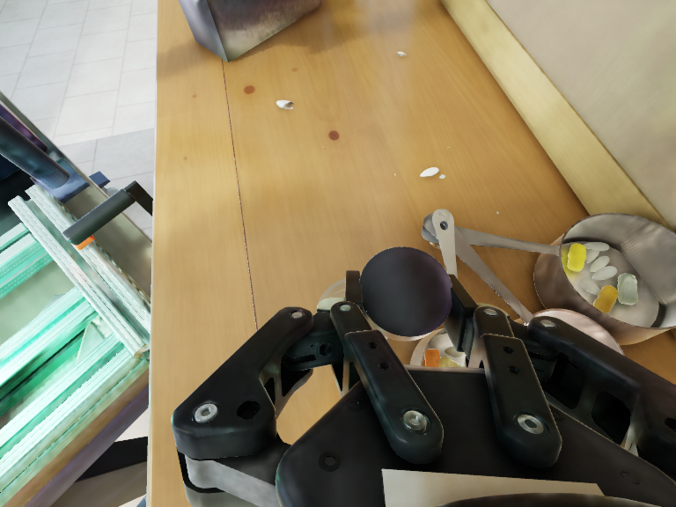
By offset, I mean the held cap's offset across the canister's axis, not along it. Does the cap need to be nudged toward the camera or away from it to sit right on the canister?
Toward it
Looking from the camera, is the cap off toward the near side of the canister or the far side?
Far side
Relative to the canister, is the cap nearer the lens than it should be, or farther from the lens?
Farther
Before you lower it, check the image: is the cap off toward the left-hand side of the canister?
No
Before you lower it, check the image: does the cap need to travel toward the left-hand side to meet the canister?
Yes
